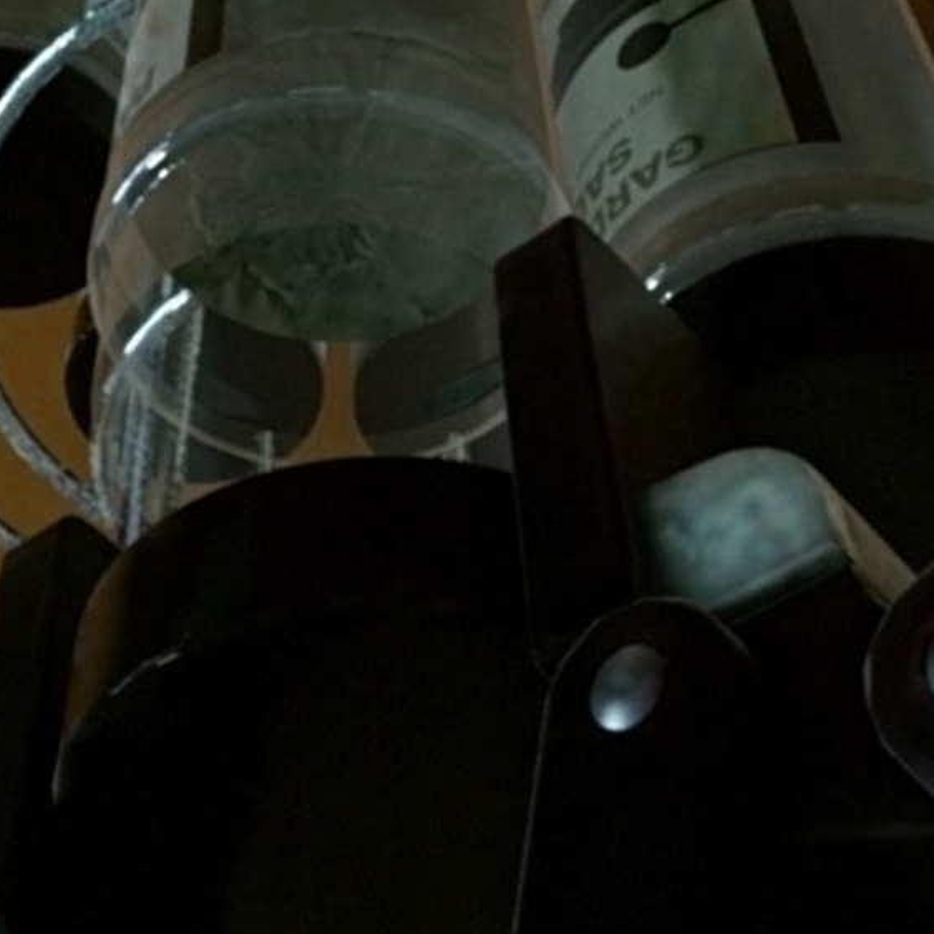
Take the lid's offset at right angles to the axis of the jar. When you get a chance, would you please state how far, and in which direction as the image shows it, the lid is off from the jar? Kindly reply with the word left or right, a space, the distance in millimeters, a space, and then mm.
right 3.7 mm
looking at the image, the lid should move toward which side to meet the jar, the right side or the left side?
the left side
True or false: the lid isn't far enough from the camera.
False
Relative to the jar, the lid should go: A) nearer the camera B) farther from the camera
A
